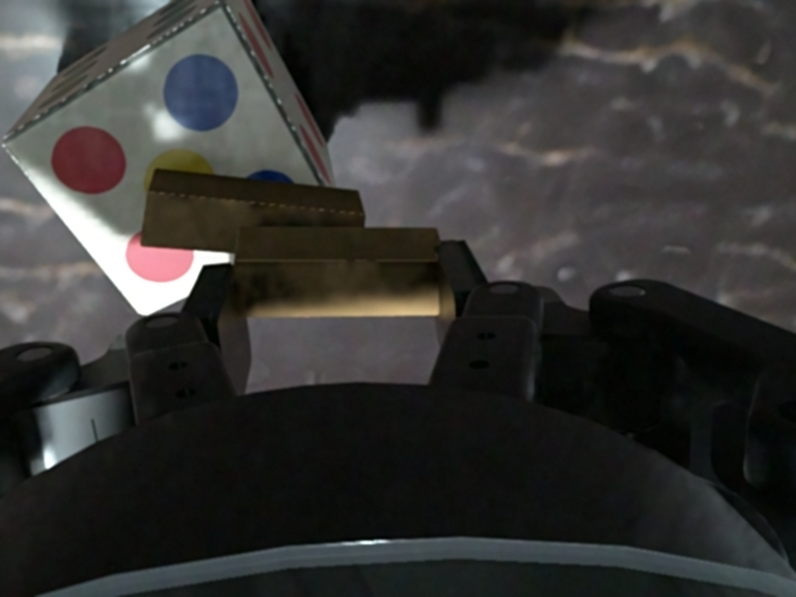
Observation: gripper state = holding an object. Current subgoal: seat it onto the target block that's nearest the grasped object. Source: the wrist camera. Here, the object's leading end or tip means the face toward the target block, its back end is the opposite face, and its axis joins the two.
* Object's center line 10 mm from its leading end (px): [338, 277]
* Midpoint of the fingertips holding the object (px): [339, 294]
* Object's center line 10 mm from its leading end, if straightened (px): [340, 274]
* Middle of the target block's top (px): [254, 229]
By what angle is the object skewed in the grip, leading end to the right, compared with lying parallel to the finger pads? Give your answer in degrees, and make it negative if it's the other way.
0
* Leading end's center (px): [336, 253]
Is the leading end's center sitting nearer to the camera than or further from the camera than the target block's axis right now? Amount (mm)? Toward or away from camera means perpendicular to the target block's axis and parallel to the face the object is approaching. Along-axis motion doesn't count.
4.3 mm further
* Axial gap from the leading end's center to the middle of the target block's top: 6.4 mm
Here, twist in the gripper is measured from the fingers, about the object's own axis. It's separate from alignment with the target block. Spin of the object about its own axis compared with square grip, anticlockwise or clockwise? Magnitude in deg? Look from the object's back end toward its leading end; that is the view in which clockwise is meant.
6 degrees clockwise
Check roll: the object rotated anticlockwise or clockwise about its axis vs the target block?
Anticlockwise
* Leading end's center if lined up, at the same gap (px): [254, 241]
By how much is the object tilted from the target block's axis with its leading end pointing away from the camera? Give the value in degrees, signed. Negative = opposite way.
-3
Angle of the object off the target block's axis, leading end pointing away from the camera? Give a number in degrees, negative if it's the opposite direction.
-3
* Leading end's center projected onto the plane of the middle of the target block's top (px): [334, 241]
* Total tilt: 4 degrees
